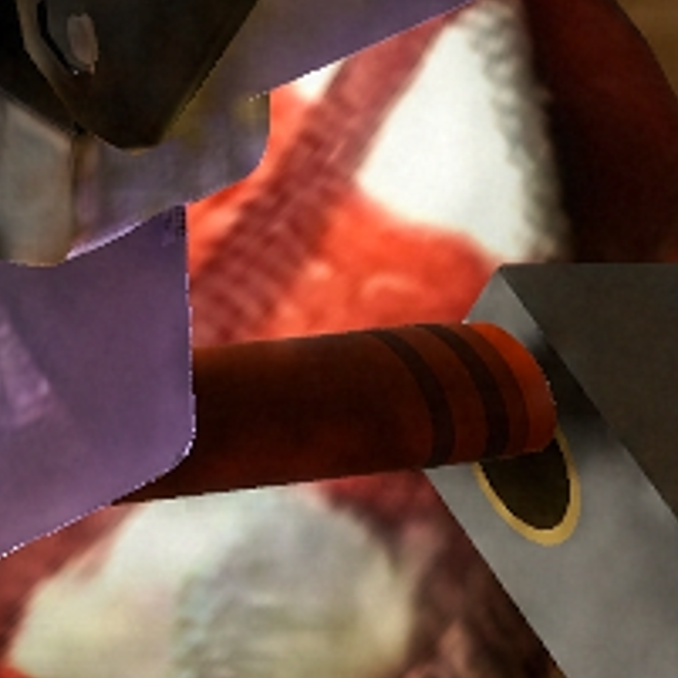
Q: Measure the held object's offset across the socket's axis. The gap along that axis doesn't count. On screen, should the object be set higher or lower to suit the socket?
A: lower

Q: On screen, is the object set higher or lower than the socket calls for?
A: higher

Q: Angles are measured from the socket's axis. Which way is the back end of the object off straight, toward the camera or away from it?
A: Toward the camera, by 4°.

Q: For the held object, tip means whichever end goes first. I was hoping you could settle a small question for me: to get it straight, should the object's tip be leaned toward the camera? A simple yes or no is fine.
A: Yes

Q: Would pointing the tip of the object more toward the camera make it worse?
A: No

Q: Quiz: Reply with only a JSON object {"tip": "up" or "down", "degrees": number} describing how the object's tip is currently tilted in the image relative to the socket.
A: {"tip": "up", "degrees": 3}

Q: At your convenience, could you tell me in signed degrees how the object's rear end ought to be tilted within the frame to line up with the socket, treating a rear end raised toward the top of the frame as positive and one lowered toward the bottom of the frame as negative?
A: +3°

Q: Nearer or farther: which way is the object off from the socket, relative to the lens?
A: Nearer

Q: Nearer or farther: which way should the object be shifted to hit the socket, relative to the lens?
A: Farther
